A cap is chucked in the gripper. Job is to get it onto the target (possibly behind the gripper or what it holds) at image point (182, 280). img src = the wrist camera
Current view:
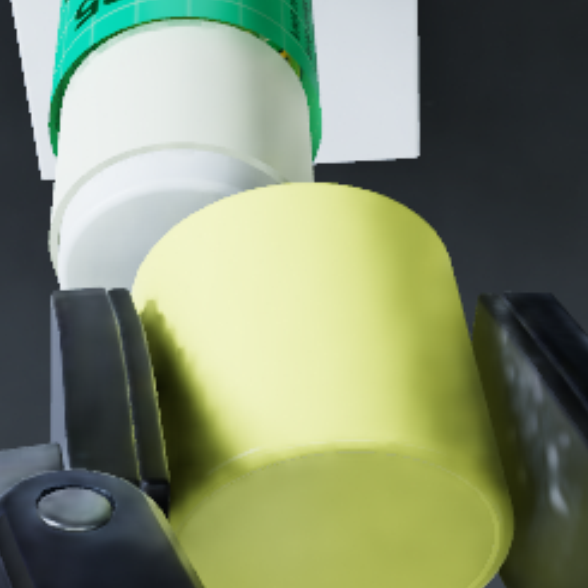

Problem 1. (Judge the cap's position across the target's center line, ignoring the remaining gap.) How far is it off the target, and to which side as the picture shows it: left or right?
10 mm to the right
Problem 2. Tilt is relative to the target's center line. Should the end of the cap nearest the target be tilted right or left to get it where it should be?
right
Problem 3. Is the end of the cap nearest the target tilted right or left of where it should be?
left
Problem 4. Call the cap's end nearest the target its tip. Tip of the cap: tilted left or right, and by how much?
Left by 5°
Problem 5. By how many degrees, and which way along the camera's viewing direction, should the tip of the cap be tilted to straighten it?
5° away from the camera
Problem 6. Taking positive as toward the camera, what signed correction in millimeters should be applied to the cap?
-3 mm
